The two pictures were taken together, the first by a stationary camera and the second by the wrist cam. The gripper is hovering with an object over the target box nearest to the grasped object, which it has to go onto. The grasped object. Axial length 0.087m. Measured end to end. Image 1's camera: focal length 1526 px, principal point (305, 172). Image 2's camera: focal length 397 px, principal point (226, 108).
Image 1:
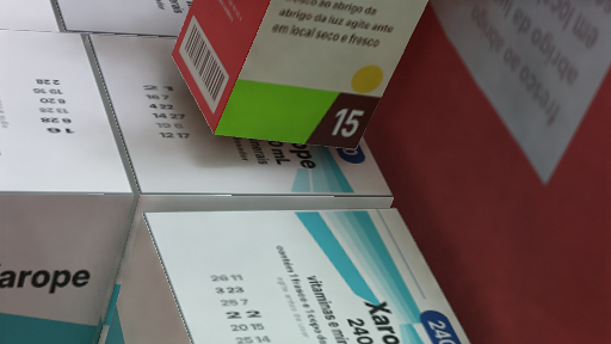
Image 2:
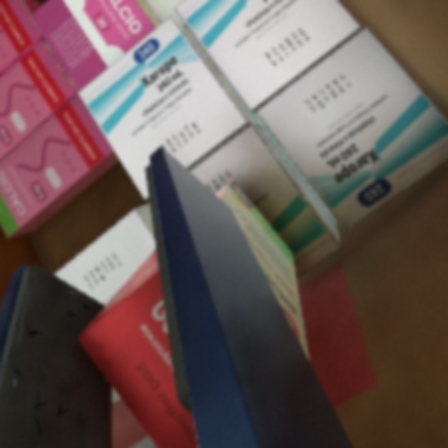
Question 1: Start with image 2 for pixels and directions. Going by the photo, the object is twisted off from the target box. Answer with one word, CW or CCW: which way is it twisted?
CCW
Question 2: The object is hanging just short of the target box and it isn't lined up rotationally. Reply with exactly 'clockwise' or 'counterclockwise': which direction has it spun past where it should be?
counterclockwise
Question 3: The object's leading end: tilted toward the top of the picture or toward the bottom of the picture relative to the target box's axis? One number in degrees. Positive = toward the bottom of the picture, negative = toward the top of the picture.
-4
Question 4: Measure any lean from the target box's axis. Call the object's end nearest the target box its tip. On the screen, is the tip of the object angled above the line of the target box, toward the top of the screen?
Yes
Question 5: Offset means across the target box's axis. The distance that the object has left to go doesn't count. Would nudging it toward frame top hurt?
No
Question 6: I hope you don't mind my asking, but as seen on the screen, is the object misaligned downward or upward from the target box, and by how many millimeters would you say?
Downward, 5.4 mm
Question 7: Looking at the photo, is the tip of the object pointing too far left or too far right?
It's pointing too far left.
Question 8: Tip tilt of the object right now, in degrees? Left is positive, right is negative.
+7°
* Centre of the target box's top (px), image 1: (237, 112)
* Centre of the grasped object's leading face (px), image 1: (262, 102)
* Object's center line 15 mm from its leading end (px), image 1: (285, 51)
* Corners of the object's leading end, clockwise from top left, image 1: (169, 55), (307, 73), (356, 150), (212, 135)
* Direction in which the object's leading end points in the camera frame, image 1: [-0.37, 0.79, 0.49]
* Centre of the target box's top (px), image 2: (238, 223)
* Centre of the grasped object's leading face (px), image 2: (232, 239)
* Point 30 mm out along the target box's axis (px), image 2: (222, 239)
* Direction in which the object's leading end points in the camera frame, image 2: [0.11, 0.03, 0.99]
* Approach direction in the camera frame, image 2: [0.23, 0.09, 0.97]
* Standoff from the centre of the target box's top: 6.8 mm
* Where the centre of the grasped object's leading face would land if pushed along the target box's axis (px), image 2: (235, 236)
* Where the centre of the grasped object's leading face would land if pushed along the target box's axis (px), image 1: (255, 124)
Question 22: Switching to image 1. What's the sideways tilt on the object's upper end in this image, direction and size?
Right, 5°
